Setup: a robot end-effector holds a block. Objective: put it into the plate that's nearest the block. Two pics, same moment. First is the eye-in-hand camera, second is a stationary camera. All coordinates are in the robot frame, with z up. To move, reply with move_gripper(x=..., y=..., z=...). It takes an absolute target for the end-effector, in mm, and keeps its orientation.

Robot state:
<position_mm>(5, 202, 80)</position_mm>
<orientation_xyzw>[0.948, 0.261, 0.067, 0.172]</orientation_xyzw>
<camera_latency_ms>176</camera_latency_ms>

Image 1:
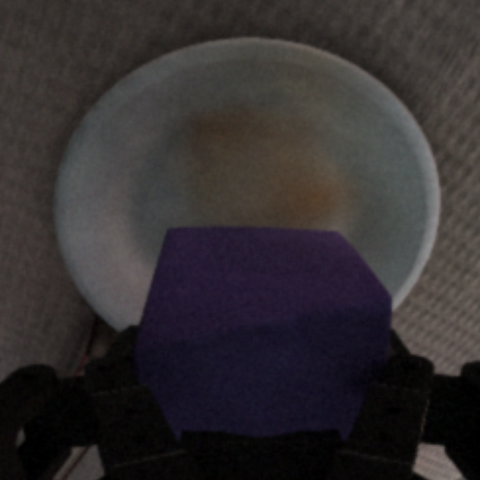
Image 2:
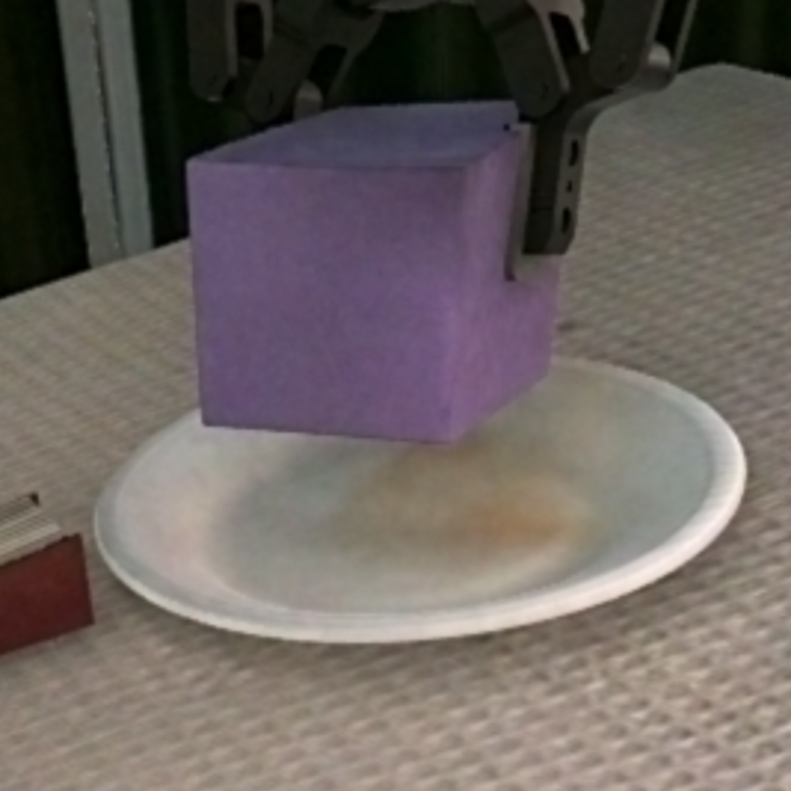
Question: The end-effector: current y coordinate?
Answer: 202
